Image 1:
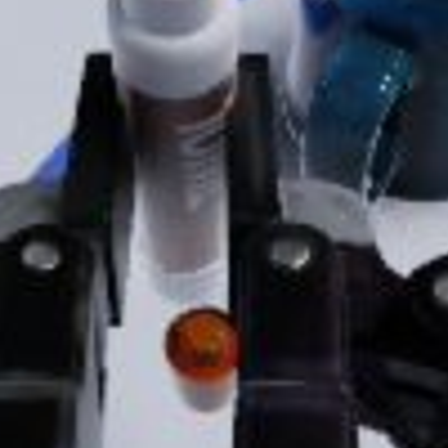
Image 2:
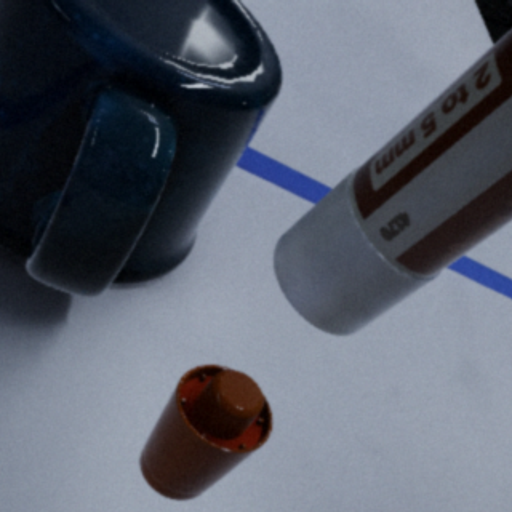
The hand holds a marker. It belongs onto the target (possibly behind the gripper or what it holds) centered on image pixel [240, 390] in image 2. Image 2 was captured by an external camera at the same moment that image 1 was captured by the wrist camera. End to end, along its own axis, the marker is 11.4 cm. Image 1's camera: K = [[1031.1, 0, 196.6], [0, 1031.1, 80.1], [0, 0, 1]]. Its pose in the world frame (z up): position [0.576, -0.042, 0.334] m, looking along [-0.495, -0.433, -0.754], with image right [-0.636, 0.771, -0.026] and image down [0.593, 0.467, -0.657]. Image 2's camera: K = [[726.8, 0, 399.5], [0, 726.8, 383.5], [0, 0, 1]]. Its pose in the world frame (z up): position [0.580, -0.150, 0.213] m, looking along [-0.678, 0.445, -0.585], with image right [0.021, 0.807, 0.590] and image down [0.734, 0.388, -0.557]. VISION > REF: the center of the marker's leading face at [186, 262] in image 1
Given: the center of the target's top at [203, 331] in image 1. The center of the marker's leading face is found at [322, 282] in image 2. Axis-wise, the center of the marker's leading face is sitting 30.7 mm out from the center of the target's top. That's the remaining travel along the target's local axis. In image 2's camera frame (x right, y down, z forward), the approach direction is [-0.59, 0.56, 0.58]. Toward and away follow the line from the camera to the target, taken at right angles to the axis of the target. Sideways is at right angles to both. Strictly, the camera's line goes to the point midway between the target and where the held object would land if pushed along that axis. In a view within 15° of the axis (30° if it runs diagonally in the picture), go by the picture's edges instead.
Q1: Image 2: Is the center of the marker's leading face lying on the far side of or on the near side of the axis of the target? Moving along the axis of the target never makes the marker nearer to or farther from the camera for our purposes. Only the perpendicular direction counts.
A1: near side

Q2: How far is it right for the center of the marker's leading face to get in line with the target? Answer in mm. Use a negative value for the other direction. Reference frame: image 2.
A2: 1

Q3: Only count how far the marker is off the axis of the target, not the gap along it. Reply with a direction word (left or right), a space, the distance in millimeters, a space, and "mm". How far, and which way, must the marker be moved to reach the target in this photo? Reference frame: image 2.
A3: right 1 mm

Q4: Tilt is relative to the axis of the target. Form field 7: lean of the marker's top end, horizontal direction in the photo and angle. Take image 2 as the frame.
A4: Right, 9°

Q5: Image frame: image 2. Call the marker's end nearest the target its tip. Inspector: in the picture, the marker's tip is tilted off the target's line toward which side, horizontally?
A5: Left

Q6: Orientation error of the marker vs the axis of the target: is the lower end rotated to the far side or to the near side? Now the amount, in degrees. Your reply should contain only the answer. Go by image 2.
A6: 4 deg to the far side
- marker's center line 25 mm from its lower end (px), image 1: [183, 212]
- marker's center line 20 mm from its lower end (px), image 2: [416, 207]
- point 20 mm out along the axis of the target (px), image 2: [298, 321]
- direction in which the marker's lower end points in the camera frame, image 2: [-0.68, 0.41, 0.61]
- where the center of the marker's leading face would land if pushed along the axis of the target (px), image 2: [229, 396]
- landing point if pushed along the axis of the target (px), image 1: [190, 333]

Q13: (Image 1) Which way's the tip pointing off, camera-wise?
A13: Away from the camera.
